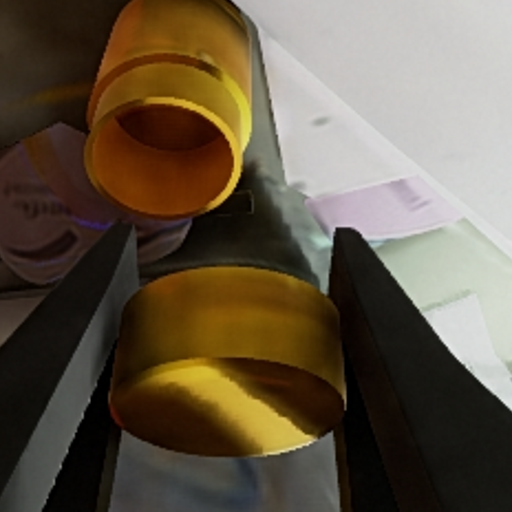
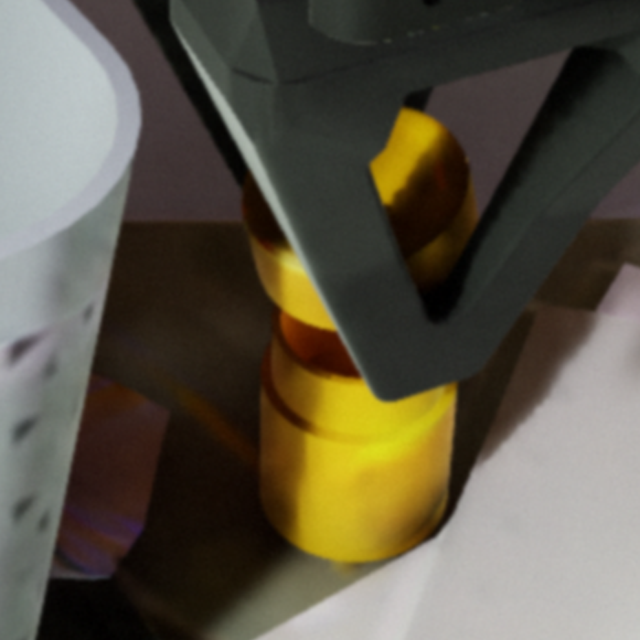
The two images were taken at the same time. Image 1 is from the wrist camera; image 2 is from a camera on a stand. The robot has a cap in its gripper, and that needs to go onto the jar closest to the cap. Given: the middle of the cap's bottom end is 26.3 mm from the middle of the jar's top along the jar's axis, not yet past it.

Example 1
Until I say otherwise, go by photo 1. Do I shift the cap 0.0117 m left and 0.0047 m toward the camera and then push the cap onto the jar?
No. Tilt the cap's rear end 11.8 deg toward the camera, pivoting on its leading end. Then make that move, and slide it straight on.
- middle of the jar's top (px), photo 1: (163, 161)
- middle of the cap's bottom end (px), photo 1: (231, 326)
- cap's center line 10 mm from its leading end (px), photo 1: (228, 405)
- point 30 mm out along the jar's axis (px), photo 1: (137, 319)
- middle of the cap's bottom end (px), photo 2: (368, 244)
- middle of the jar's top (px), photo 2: (361, 320)
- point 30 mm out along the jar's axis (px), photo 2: (369, 154)
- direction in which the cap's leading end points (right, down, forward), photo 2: [0.12, 0.61, 0.79]
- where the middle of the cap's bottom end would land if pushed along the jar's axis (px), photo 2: (361, 387)
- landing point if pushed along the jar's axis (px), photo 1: (235, 190)
